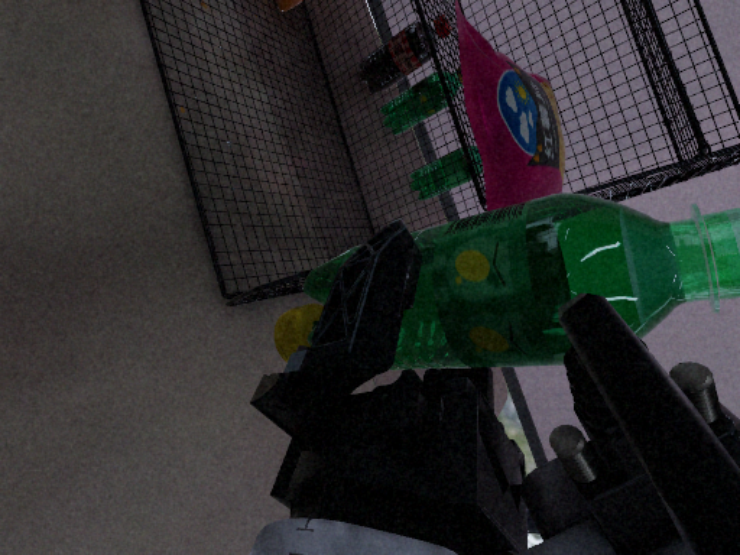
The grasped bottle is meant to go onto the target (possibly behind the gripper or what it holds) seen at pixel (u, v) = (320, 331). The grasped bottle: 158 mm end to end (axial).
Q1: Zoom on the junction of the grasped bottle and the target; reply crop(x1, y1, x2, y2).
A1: crop(220, 180, 490, 450)
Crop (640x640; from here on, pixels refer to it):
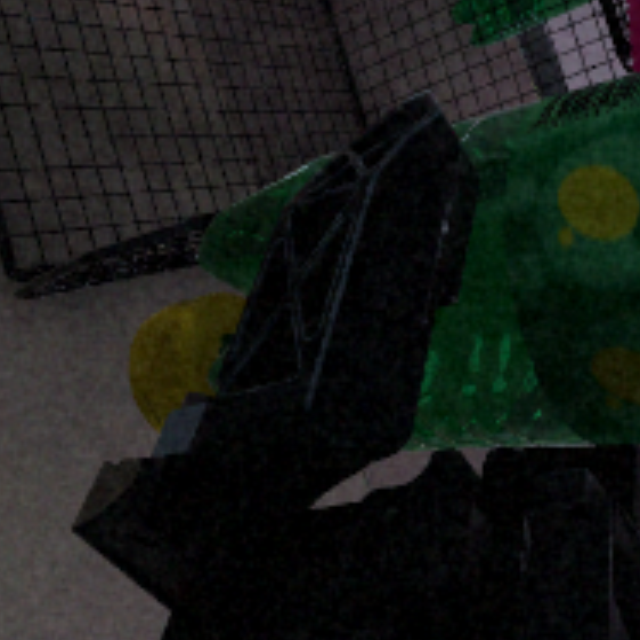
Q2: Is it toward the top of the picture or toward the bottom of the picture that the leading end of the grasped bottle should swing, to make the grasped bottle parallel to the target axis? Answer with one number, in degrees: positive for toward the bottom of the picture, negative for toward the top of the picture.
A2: +7
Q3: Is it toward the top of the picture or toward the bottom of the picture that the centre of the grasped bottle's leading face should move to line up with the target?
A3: down
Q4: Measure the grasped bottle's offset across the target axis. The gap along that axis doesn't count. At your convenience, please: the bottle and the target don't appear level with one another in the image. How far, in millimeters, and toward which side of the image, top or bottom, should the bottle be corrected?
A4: Toward the bottom, 6.6 mm
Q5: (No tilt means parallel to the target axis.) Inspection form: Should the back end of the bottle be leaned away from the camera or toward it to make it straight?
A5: The back end should be leaned 2° away from the camera.
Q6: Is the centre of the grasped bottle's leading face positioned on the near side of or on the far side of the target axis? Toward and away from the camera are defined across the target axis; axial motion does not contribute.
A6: far side
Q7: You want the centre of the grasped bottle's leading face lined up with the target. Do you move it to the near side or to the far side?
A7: near side
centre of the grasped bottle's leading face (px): (278, 313)
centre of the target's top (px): (238, 358)
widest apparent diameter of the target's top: 139 px
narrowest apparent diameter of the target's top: 94 px
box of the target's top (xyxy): [187, 291, 284, 427]
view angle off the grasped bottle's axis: 49 degrees
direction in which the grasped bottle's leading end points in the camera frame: [-0.80, 0.16, 0.58]
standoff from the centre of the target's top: 6.7 mm
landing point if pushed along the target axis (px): (255, 320)
